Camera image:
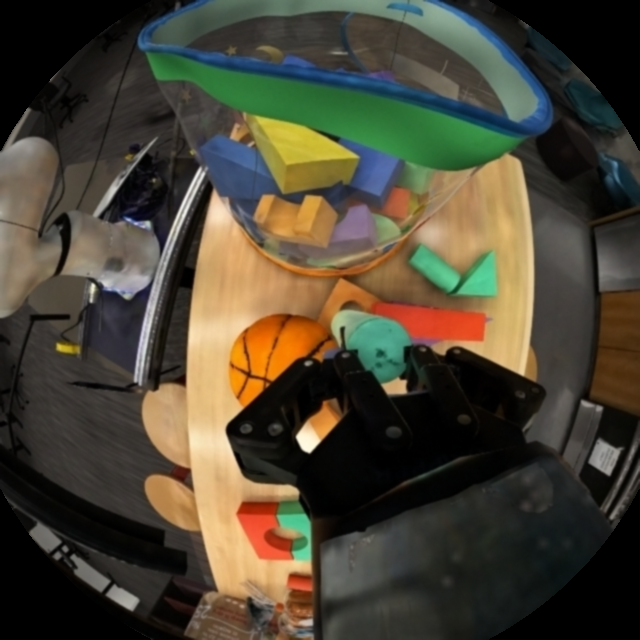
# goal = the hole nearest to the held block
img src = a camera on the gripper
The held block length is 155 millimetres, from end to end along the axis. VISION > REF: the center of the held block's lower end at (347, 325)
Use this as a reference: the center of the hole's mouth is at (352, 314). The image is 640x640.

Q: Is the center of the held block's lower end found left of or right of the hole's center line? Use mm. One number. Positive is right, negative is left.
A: -10
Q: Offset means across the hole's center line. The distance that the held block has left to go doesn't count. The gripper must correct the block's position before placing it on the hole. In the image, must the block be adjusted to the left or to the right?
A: To the right
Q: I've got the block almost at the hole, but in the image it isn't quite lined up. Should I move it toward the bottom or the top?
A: top
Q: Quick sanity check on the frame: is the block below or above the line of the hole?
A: Below
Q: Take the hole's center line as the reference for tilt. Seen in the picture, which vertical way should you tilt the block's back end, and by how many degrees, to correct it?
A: Up, 3°
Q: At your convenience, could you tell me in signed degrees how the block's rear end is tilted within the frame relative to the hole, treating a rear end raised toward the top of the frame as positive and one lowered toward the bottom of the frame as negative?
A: -3°
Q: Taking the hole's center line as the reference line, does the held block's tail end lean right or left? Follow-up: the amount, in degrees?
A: right, 3°
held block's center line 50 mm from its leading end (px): (353, 330)
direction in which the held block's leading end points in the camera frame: [-0.01, -0.06, 1.00]
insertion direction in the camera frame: [0.04, -0.02, 1.00]
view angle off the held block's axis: 8°
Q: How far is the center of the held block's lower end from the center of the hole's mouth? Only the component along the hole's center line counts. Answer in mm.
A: Hard to tell from nearly end-on: about 30 to 65 mm. A look from the side would help.
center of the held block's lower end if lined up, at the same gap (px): (356, 314)
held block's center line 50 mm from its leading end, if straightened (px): (350, 327)
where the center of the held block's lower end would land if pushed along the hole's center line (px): (344, 324)
